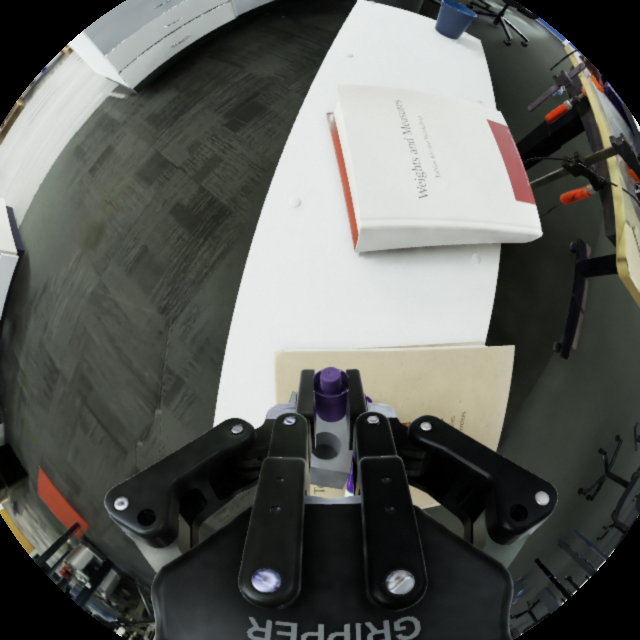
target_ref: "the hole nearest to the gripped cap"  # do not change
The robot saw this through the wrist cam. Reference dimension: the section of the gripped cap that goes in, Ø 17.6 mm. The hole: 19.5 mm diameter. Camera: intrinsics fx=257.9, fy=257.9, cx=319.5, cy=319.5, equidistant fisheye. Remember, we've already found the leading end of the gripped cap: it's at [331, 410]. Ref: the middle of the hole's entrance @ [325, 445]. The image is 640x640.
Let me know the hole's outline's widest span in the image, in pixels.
32 px

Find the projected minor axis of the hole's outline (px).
27 px

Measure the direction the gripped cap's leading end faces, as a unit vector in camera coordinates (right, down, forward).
[0.04, 0.81, 0.58]

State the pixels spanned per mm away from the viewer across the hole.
1.4

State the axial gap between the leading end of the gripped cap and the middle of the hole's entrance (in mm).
31 mm

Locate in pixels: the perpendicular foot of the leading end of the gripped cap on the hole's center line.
[330, 418]

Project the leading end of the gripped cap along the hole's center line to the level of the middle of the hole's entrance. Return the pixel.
[326, 437]

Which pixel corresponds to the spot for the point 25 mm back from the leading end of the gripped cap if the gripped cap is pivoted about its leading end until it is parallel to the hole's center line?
[336, 379]

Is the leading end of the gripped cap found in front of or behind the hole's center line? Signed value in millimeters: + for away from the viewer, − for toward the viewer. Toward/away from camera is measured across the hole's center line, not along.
6

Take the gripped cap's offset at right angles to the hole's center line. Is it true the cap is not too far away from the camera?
No
